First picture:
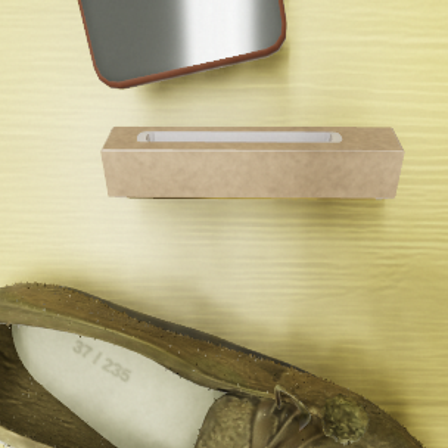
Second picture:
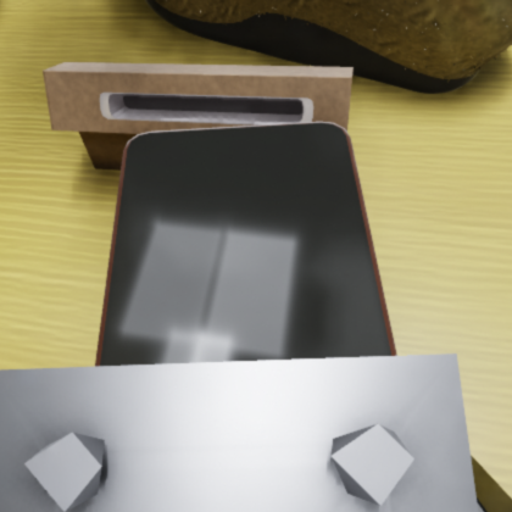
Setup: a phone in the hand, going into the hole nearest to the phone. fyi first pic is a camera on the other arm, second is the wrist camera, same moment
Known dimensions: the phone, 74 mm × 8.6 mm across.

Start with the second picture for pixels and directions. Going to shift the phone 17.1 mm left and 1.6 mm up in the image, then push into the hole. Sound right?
No. Swing the phone's rear end 12° left and 25° up in the image, pivoting on its leading end. Then make that move, and slide it straight in.
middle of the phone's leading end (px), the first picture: (193, 73)
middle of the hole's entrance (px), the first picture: (238, 136)
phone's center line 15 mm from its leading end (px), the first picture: (185, 30)
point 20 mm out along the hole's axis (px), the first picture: (238, 85)
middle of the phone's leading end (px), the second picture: (235, 133)
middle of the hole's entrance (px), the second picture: (202, 109)
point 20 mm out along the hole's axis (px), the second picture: (188, 122)
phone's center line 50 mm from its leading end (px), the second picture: (239, 251)
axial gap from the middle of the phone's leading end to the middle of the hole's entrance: 23.8 mm
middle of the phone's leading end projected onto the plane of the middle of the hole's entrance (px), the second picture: (247, 115)
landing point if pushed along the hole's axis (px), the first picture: (196, 134)
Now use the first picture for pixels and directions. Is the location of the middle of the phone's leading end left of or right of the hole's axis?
left
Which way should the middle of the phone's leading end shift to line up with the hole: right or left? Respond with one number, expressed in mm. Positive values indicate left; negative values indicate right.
-17.0
